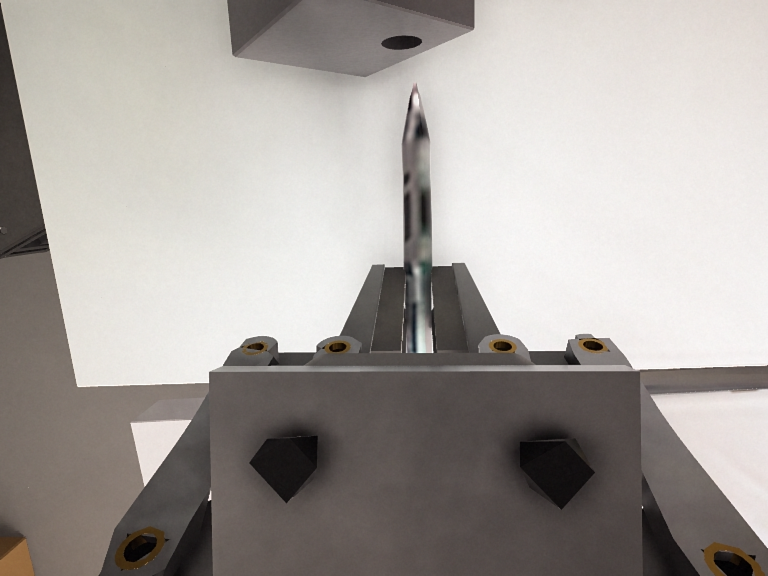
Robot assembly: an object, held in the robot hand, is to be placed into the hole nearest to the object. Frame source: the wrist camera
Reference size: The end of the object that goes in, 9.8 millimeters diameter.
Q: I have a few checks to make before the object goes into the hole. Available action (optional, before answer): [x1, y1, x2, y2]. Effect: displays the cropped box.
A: [300, 0, 470, 170]
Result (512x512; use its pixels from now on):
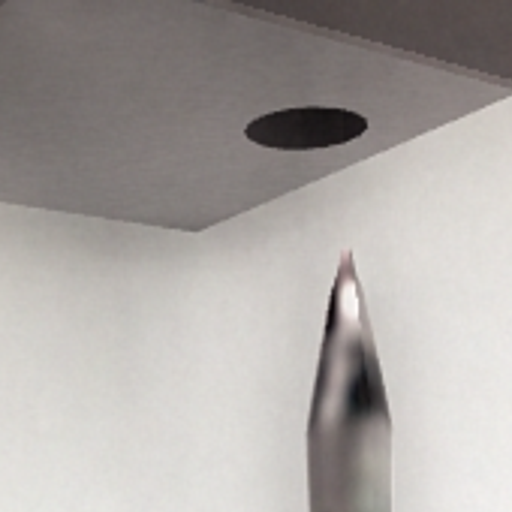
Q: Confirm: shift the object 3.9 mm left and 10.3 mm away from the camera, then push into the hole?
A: Not yet. That move goes the wrong way. Move the object 3.9 mm left and 10.3 mm toward the camera. Then slide it straight in.
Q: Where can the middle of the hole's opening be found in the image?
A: (306, 129)
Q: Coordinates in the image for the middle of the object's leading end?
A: (346, 250)
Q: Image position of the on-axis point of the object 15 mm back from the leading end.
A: (348, 393)
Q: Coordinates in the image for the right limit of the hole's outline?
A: (368, 125)
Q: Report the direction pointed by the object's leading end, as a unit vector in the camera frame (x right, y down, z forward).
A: [-0.03, -0.98, -0.19]
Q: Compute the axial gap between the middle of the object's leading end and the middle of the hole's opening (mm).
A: 9.1
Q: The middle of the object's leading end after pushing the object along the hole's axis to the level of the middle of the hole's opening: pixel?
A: (344, 159)
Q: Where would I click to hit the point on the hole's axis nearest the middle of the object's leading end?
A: (308, 226)
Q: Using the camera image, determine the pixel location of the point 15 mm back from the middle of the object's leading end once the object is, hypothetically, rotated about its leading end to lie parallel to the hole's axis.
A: (349, 393)
